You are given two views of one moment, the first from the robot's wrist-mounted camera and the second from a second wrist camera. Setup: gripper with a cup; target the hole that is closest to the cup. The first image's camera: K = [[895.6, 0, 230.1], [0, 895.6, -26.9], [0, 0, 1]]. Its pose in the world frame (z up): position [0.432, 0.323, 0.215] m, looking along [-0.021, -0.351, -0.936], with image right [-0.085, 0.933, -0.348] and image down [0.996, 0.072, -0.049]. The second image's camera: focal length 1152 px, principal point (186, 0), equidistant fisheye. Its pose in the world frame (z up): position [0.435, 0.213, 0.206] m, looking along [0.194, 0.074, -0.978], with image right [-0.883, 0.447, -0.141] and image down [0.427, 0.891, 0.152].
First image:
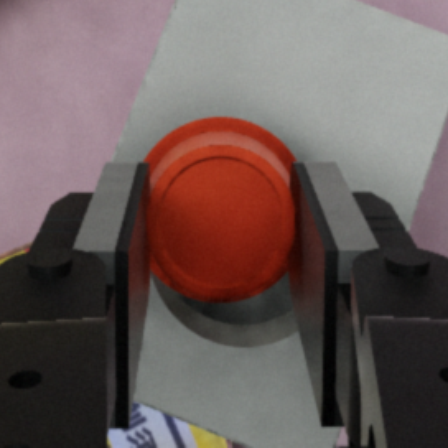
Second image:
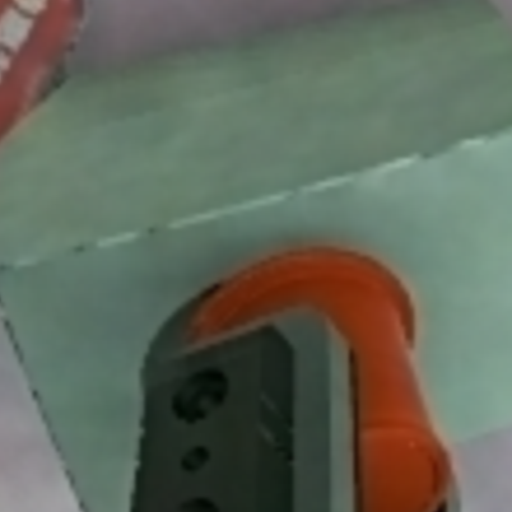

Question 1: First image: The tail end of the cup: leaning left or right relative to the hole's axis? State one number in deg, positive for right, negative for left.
0

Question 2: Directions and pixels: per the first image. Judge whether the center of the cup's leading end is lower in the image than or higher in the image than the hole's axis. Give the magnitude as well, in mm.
6.6 mm higher

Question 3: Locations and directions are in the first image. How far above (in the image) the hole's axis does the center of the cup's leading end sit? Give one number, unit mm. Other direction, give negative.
6.6

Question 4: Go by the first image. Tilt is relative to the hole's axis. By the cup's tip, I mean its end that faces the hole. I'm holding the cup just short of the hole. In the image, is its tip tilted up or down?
Down
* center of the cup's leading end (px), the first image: (220, 207)
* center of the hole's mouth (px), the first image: (244, 244)
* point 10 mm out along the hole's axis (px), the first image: (246, 252)
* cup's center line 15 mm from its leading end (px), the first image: (220, 214)
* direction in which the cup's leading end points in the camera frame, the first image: [-0.02, 0.19, 0.98]
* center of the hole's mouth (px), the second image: (267, 370)
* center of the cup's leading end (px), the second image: (298, 342)
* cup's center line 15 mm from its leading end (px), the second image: (329, 418)
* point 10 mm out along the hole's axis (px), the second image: (283, 419)
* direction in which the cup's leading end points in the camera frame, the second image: [-0.17, -0.38, 0.91]
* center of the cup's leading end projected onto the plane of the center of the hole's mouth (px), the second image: (292, 326)
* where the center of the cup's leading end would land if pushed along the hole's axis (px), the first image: (220, 205)

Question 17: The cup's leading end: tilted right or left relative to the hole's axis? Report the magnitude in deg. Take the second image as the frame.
2° left

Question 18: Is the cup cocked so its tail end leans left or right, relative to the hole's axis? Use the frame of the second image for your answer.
right
